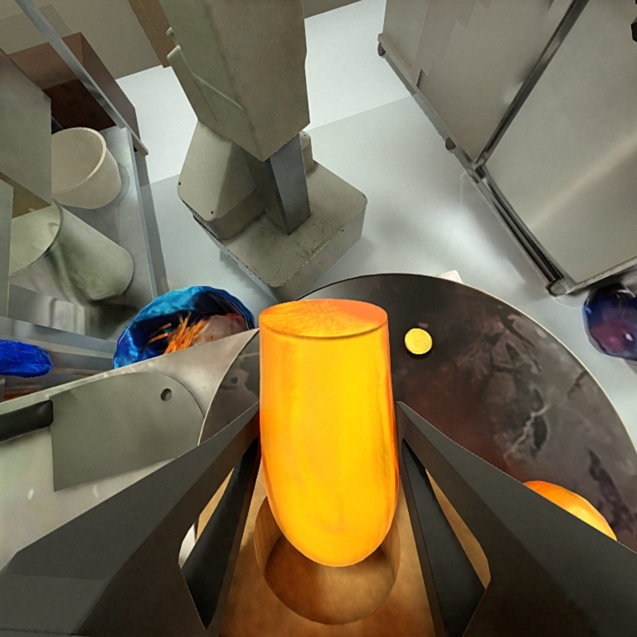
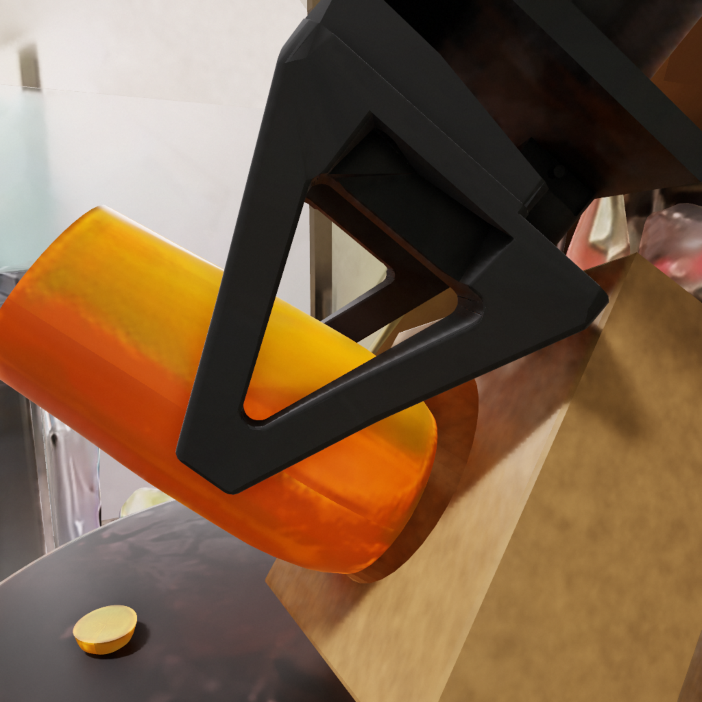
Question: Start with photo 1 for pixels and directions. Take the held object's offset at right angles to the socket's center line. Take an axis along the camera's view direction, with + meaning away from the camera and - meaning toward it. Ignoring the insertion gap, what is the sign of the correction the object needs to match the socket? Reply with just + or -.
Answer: -

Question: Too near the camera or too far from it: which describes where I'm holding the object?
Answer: Too far from it.

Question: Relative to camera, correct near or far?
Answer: Near

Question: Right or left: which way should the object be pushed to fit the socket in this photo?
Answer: It should be pushed to the left.
